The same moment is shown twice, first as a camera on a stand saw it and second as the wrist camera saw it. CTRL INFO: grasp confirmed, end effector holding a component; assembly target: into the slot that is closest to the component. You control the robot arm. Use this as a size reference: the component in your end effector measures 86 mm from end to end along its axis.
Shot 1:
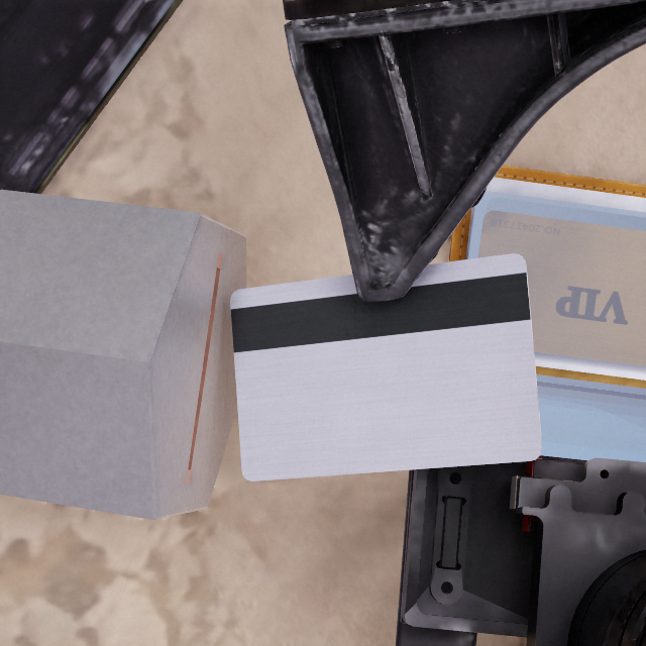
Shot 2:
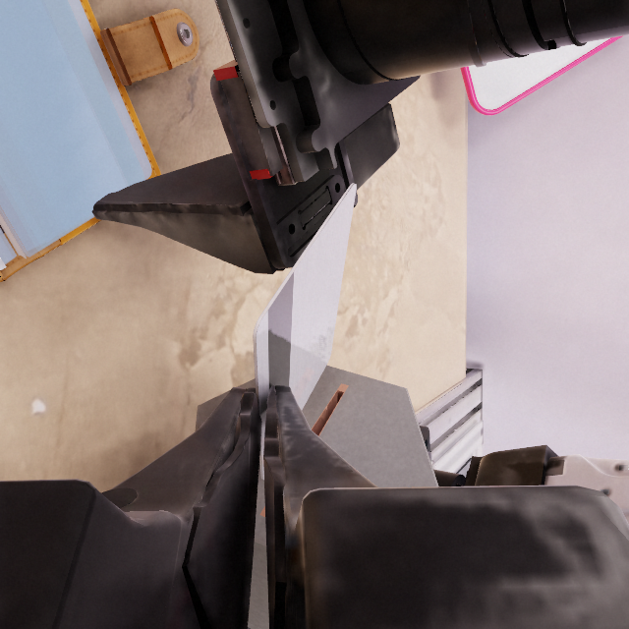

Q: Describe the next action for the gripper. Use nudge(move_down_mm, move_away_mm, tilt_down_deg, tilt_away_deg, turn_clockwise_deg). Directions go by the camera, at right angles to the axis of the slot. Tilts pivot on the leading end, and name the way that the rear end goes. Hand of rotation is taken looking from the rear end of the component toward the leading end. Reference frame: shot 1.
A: nudge(-3.4, -5.5, 13, 11, 0)
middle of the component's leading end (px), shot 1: (236, 385)
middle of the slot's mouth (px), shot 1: (204, 368)
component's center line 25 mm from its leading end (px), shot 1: (318, 377)
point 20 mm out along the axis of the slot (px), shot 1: (273, 378)
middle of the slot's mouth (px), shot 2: (308, 442)
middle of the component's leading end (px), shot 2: (298, 415)
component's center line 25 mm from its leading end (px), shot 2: (301, 378)
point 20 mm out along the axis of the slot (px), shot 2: (307, 402)
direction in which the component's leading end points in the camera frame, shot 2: [-0.06, 0.60, 0.79]
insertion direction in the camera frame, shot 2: [0.02, 0.80, 0.60]
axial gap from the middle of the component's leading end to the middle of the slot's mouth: 8.4 mm
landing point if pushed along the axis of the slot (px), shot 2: (299, 431)
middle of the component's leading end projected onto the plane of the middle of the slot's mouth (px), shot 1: (208, 381)
